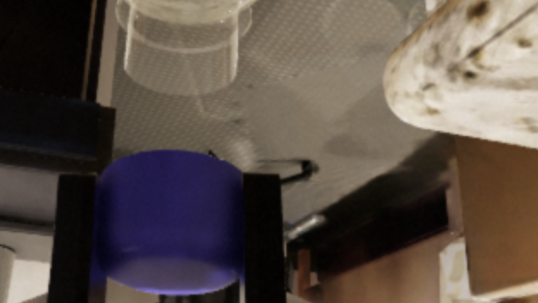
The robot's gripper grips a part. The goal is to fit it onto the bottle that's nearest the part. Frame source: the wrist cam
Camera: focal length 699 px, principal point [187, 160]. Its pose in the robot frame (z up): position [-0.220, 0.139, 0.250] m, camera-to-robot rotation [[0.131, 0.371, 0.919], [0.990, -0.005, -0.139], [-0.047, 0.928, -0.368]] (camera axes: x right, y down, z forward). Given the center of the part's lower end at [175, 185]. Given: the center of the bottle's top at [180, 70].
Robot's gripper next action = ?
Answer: Tilt the part's rear end 7° away from the camera, pivoting on its leading end. Shift the part 2 mm away from the camera. Then slide it straight on.
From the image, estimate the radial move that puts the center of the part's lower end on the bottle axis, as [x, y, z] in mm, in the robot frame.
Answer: [1.8, -0.6, 0.0]
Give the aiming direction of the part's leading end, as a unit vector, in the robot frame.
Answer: [0.12, -0.02, -0.99]
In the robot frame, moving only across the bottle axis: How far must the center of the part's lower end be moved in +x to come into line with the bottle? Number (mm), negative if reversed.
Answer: 2
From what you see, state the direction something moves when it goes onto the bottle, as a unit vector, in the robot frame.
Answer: [0.00, 0.00, -1.00]
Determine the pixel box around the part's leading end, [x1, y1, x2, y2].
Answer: [100, 148, 249, 215]
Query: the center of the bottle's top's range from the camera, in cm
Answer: 16.0 cm
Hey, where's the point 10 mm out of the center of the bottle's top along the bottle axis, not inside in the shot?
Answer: [178, 109]
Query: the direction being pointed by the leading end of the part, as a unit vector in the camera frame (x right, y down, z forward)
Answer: [0.04, -0.88, 0.48]
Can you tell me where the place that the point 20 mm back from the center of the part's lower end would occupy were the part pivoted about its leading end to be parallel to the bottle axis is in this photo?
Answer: [169, 279]
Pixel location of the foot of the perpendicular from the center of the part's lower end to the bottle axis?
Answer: [173, 187]
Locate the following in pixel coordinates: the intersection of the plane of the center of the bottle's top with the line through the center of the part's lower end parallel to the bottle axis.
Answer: [181, 66]
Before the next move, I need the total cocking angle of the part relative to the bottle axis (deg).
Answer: 7°
